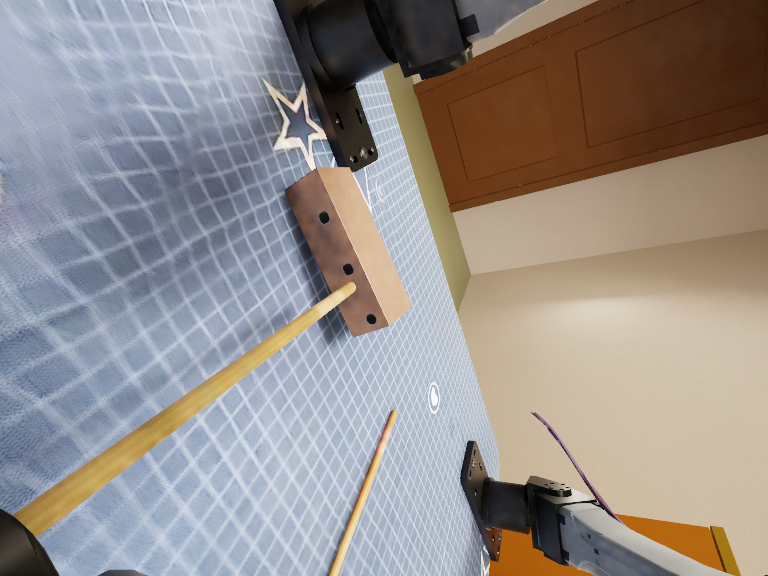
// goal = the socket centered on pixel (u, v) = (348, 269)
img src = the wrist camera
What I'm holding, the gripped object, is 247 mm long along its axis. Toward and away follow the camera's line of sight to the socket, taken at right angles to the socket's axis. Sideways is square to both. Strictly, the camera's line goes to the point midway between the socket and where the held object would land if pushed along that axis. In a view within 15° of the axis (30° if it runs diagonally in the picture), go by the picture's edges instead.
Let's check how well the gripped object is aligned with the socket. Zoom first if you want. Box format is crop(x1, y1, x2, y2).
crop(310, 220, 410, 320)
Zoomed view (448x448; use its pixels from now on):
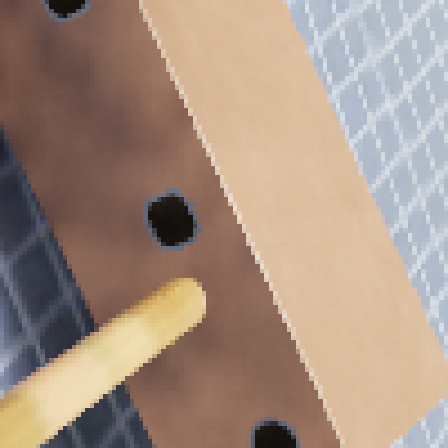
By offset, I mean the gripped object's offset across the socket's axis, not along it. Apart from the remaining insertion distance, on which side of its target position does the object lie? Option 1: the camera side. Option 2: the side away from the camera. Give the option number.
1
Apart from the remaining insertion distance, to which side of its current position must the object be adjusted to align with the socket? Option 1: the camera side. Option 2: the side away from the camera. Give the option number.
2
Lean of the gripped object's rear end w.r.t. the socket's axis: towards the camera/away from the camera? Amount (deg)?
towards, 10 deg
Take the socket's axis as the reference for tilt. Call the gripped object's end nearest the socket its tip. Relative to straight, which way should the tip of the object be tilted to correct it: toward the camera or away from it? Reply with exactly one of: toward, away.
toward
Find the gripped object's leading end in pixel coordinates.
(187, 297)
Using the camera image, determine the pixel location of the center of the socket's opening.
(171, 220)
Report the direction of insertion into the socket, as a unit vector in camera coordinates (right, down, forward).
[0.43, -0.29, 0.85]
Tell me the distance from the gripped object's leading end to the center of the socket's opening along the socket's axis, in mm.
20.8 mm
